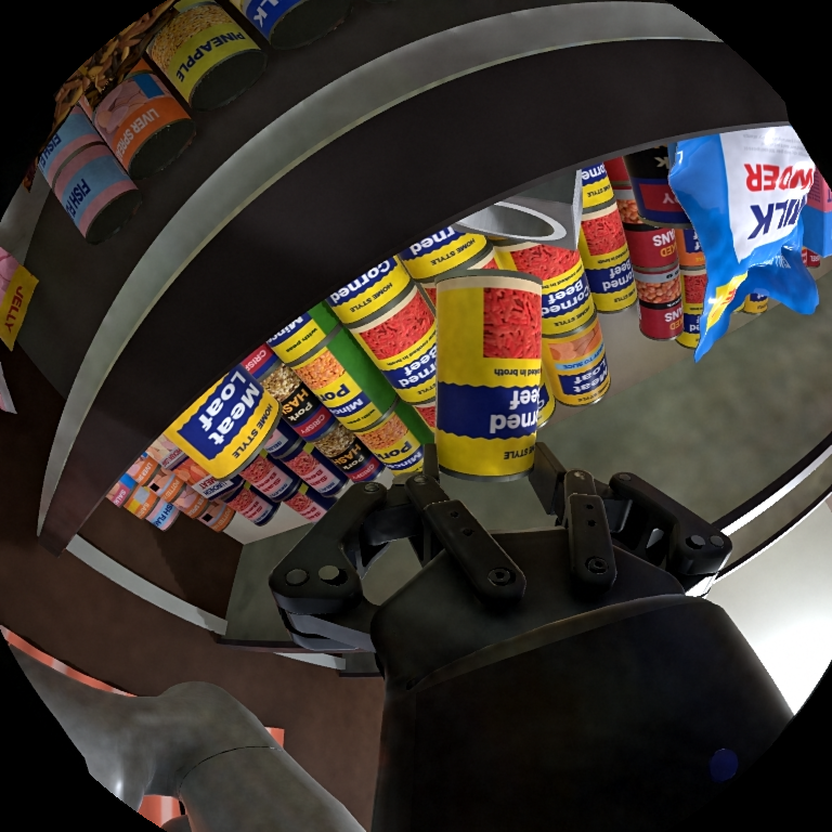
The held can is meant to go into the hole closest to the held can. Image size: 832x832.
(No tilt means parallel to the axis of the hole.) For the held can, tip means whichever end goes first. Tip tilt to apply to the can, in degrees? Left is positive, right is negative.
-11°
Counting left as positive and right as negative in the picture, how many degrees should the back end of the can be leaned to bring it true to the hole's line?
11°
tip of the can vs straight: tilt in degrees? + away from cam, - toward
+7°
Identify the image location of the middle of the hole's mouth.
[500, 221]
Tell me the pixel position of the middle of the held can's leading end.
[488, 281]
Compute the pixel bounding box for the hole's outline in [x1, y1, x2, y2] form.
[446, 203, 554, 237]
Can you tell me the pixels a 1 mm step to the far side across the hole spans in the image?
0.5
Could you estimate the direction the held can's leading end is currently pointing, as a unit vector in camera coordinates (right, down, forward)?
[0.00, -0.98, -0.21]
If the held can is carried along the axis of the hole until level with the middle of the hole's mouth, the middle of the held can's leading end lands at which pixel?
[499, 221]
